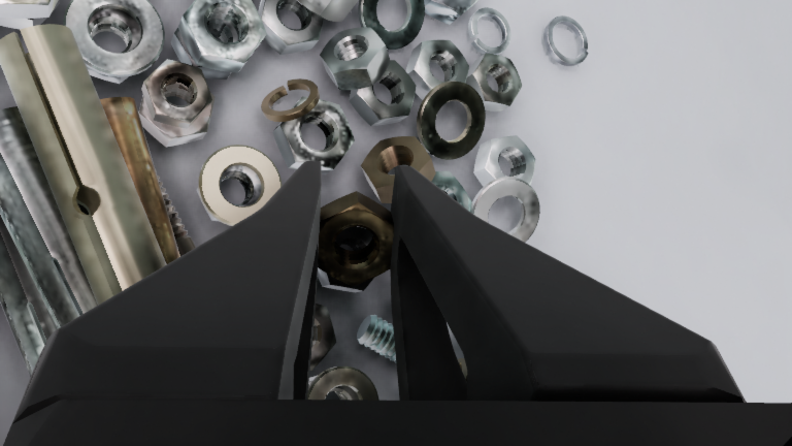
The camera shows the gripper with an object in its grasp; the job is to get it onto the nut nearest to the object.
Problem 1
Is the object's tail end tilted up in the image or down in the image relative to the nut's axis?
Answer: Down
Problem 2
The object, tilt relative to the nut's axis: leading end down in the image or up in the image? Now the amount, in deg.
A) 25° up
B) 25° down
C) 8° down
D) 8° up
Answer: A
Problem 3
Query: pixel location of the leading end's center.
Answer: [353, 231]
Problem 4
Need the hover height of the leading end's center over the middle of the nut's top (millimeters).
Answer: 6.0
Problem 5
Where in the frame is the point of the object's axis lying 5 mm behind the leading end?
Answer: [354, 242]
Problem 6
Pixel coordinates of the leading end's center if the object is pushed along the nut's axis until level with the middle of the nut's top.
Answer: [342, 235]
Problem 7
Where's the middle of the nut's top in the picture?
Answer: [352, 256]
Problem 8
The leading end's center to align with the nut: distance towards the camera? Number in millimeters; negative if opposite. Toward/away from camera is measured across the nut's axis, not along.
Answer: -0.6
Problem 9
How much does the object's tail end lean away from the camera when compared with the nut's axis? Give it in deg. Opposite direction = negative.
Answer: -28
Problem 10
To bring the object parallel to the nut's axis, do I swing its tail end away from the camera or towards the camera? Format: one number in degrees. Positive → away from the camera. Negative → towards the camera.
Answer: 28
